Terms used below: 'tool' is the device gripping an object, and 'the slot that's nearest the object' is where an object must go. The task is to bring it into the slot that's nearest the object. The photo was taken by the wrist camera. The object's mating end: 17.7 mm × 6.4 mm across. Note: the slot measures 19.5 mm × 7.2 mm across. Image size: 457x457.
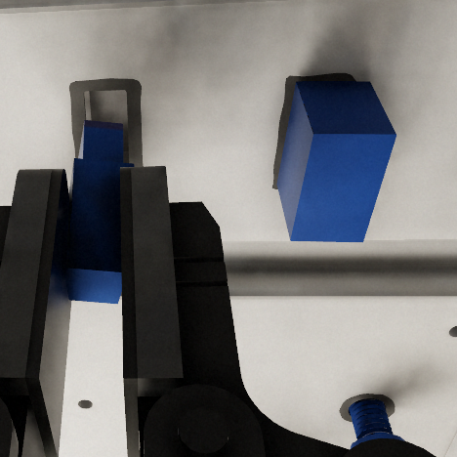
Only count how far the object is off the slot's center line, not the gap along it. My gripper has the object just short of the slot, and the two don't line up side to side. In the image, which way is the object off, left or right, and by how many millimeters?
Left, 1.6 mm
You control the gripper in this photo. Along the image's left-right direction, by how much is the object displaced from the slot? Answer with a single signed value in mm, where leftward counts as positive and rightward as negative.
+1.6 mm
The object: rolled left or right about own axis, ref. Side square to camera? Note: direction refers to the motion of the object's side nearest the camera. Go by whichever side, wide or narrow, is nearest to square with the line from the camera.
right
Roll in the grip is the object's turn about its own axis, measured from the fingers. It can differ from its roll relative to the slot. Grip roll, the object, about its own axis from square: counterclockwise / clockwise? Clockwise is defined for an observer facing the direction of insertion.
clockwise
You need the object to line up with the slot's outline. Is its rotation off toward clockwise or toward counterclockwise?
It's off toward clockwise.
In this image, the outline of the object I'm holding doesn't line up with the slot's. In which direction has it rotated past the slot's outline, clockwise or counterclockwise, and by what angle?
Clockwise, 11°.
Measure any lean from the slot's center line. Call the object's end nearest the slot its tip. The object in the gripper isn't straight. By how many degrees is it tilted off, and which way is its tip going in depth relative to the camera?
14°, tip toward the camera
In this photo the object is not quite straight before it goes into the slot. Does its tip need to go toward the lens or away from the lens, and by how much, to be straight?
Away from the lens, 14°
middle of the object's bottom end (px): x=96, y=157
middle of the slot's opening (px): x=107, y=139
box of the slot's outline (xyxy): [83, 89, 129, 183]
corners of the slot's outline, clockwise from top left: x=83, y=90, x=126, y=89, x=129, y=182, x=90, y=183
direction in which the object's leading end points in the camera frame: [0.04, -0.82, 0.57]
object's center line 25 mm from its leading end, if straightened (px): x=87, y=256
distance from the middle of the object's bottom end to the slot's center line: 1.6 mm
